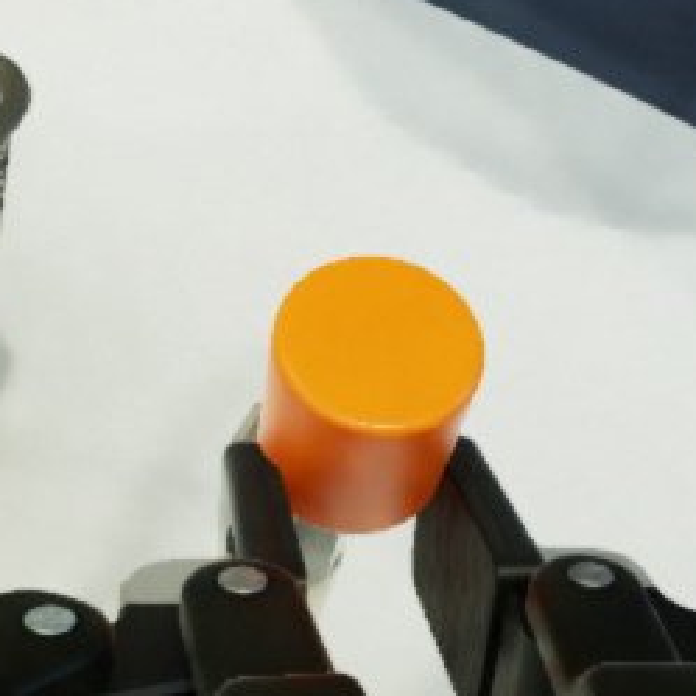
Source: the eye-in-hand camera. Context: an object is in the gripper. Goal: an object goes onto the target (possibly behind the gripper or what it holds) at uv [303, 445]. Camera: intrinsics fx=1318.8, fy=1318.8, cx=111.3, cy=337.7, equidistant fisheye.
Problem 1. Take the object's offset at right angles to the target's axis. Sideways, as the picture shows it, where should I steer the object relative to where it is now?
Further left
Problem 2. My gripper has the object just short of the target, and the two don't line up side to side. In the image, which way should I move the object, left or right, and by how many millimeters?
Left, 6.3 mm
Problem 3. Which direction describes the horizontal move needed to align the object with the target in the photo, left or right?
Left
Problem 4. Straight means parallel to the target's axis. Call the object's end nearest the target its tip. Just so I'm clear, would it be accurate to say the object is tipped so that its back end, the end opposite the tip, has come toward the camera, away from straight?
Yes
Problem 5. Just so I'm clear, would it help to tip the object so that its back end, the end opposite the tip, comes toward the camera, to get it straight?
No
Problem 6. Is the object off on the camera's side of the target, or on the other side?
the camera's side
